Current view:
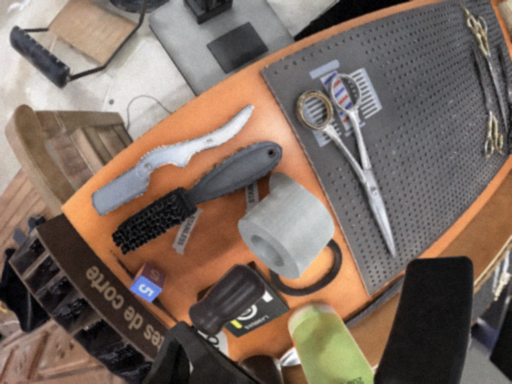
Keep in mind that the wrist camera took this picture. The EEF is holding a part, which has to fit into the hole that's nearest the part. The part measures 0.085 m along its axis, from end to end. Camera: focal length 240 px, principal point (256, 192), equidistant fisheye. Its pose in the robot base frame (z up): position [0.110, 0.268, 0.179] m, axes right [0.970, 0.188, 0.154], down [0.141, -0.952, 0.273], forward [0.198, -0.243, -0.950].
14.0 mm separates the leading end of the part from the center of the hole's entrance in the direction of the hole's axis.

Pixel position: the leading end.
(255, 273)
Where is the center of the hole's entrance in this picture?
(266, 251)
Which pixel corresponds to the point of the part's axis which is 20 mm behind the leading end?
(230, 296)
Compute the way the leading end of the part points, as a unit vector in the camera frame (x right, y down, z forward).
[0.72, -0.64, 0.27]
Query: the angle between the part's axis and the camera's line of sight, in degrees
87.8
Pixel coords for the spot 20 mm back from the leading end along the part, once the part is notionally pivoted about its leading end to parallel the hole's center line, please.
(231, 297)
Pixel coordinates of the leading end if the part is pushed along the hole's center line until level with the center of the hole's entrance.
(271, 257)
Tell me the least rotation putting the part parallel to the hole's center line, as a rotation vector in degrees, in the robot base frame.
[-8, 6, -4]
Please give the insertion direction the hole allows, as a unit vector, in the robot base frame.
[0.67, 0.57, -0.48]
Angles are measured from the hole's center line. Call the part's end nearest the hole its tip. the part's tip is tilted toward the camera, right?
yes
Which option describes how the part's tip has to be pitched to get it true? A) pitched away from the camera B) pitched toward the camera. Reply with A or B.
A
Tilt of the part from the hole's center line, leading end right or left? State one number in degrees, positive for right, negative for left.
1.4
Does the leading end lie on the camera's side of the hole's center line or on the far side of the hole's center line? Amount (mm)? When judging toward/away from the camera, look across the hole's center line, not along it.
2.6 mm to the far side
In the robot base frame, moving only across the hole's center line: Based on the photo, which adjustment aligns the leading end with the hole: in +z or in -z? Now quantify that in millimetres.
0.4 mm -z
